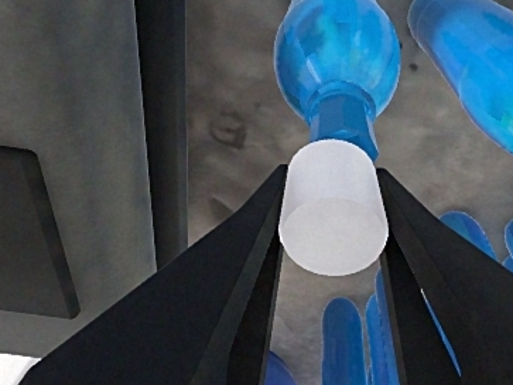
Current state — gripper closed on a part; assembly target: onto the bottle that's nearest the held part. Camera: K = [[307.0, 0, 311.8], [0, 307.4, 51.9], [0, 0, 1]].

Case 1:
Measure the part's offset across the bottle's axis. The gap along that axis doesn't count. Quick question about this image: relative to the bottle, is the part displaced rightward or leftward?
It's displaced leftward.
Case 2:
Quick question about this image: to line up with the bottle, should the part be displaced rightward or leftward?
It should be displaced rightward.
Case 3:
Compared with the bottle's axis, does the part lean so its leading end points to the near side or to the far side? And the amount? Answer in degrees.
6.2° to the far side
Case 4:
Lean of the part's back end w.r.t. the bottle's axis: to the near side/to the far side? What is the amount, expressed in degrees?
6.2° to the near side
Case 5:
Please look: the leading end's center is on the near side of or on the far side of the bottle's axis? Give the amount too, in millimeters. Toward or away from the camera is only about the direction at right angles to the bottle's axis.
3 mm to the far side
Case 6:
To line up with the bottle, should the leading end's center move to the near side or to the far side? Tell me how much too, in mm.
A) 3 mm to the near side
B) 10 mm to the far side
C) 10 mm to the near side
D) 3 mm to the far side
A
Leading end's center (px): (331, 177)
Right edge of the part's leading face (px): (375, 175)
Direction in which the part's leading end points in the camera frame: [0.04, -0.32, 0.95]
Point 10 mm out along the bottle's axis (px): (345, 175)
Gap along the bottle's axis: 8 mm
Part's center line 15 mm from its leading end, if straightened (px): (332, 216)
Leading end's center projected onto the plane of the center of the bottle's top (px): (330, 160)
